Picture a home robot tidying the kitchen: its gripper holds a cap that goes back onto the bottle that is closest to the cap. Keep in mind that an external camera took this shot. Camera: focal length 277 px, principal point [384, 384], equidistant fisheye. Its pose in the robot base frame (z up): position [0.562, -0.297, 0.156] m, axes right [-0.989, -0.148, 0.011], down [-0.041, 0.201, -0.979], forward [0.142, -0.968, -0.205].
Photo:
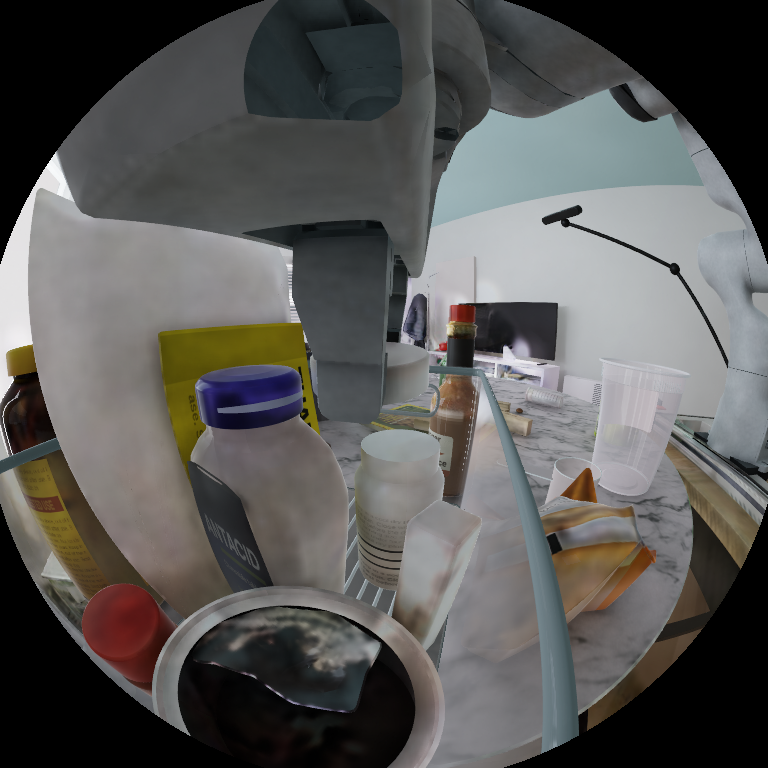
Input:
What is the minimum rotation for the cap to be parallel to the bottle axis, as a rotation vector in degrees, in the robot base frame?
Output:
[8, -1, 0]
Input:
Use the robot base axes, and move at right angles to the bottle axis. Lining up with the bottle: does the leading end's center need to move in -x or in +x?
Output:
-x
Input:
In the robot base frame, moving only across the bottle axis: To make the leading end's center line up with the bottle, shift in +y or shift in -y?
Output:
-y
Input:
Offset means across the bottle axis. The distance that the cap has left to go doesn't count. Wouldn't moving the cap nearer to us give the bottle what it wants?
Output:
No
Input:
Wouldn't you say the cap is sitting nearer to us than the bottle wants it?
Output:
Yes
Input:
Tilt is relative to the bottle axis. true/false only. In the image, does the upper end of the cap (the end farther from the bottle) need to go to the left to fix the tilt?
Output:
false
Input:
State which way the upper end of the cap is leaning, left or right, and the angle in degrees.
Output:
Left, 1.6 degrees
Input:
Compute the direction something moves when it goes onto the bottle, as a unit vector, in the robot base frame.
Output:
[0.00, 0.00, -1.00]
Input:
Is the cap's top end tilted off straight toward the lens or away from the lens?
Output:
Toward the lens, 7.4 degrees.
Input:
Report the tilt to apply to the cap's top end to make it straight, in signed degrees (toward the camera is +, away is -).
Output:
-7.4°
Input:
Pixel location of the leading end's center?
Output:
[370, 383]
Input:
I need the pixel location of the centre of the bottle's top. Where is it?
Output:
[400, 443]
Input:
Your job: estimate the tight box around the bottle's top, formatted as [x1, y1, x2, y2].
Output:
[361, 429, 440, 461]
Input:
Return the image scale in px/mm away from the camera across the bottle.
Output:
0.8
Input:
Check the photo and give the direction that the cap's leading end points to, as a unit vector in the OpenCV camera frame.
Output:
[0.02, 0.94, 0.33]
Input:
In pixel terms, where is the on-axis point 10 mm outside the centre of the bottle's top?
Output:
[401, 425]
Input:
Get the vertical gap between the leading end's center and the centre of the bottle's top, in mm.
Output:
35.7 mm
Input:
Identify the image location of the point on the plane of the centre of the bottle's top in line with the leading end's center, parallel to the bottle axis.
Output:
[370, 462]
